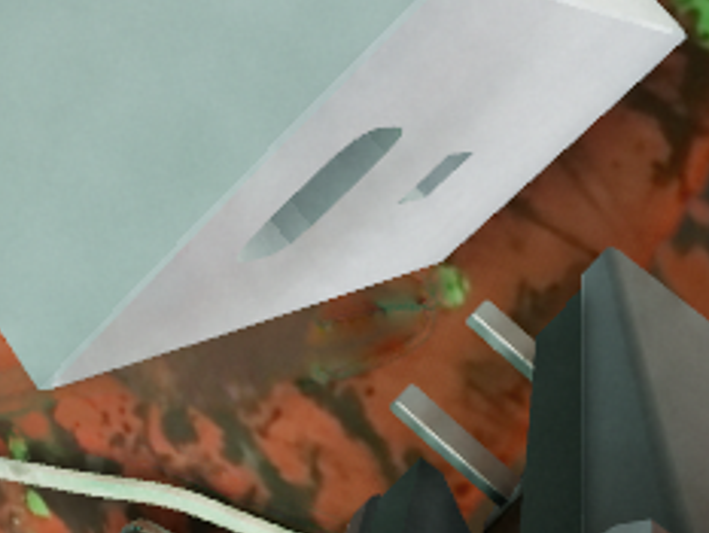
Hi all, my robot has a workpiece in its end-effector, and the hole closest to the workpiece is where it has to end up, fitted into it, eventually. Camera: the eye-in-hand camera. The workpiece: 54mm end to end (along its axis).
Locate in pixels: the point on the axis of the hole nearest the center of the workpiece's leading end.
[441, 349]
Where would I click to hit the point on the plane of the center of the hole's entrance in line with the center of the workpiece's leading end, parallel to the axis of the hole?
[315, 199]
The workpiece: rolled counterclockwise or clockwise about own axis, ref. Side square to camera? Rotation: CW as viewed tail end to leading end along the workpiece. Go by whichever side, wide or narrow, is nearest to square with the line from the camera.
Counterclockwise
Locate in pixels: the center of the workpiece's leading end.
[437, 353]
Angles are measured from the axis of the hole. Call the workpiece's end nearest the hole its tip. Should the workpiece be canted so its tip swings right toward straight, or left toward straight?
Right
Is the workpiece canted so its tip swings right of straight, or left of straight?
Left
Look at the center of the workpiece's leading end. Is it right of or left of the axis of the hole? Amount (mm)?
1 mm left
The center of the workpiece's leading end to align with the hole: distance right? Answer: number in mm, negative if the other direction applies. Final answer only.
1
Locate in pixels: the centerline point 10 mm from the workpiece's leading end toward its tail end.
[507, 416]
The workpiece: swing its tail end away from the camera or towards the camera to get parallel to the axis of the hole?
Towards
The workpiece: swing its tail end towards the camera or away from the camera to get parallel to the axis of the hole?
Towards
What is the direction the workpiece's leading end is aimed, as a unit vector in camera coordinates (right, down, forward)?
[-0.75, -0.65, 0.12]
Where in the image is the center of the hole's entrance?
[319, 195]
